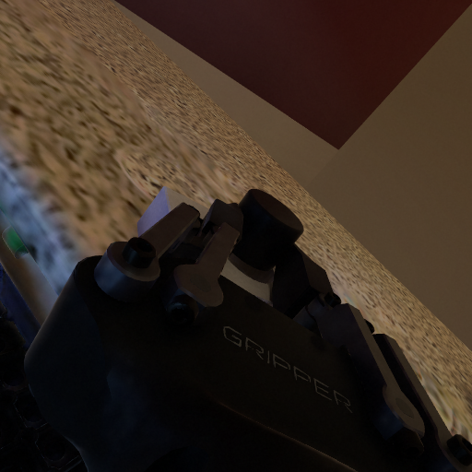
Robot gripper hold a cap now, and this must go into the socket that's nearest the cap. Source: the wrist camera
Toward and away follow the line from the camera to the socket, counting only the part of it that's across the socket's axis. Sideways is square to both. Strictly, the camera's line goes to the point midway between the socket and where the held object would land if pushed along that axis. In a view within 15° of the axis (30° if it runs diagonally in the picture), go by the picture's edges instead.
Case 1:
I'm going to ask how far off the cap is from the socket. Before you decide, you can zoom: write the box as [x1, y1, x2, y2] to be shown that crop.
[180, 170, 320, 310]
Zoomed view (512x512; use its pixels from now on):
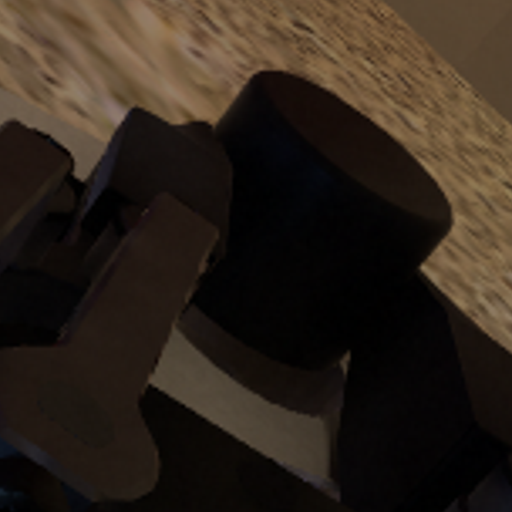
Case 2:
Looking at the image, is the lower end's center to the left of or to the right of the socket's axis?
Left
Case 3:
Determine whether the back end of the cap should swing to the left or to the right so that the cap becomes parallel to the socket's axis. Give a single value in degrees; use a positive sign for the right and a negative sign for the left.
4
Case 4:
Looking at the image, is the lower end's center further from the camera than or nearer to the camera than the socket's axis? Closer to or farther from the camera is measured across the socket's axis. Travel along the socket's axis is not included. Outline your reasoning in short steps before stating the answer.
Lower end at (246, 285), socket at (240, 310)
Gap along the axis ≈ 2.3 mm
Pushed straight in, it lands at (234, 298)
Its miss has a component of 5.3 px further from the camera
Scale that way ≈ 2.94 px/mm
Offset = 5.3 / 2.94 = 1.8 mm
So: Further
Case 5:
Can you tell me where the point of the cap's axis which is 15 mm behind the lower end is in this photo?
(314, 198)
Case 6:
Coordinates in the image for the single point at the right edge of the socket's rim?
(344, 404)
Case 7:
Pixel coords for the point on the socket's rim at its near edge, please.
(201, 354)
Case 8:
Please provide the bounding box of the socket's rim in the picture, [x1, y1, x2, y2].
[129, 213, 346, 416]
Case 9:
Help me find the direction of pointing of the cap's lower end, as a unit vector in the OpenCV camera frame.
[-0.56, 0.74, 0.37]
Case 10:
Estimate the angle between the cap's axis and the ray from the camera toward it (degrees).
68 degrees
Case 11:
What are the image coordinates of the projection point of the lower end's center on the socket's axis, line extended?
(251, 298)
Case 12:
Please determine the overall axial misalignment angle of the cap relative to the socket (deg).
4 degrees
